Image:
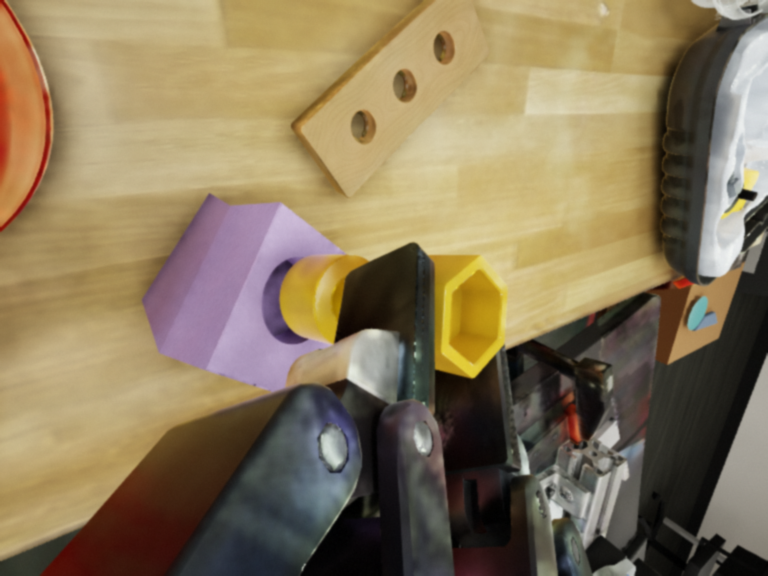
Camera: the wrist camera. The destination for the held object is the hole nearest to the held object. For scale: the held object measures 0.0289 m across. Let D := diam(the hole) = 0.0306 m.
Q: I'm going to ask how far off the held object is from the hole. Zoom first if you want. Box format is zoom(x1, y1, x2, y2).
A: zoom(140, 140, 520, 520)
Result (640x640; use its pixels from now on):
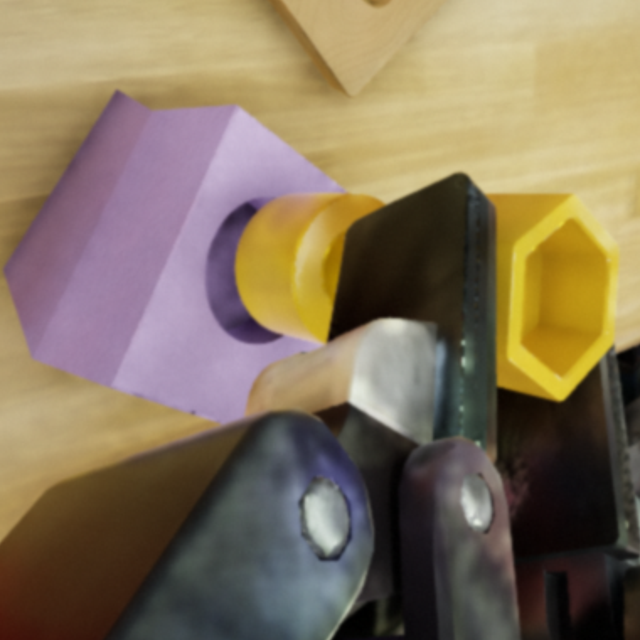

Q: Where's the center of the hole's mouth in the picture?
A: [266, 270]

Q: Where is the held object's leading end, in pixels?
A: [296, 263]

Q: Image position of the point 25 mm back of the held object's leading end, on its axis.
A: [375, 274]

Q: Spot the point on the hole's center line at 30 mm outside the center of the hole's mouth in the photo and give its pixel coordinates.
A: [376, 286]

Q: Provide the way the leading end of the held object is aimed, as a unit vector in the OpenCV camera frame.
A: [-0.68, -0.06, 0.73]

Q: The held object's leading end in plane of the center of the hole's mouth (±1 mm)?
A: no

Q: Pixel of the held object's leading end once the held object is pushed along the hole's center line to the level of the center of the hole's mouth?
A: [275, 261]

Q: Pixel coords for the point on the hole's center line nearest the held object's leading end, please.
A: [287, 273]

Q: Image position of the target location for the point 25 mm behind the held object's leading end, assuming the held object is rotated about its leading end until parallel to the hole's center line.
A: [391, 276]

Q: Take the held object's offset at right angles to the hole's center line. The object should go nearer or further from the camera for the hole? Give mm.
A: Nearer, 2.1 mm.

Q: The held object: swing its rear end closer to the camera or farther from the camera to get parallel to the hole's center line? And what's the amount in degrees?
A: 9° farther

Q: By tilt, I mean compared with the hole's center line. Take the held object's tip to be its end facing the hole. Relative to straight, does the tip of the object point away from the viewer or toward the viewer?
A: away

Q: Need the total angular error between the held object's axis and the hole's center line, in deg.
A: 9
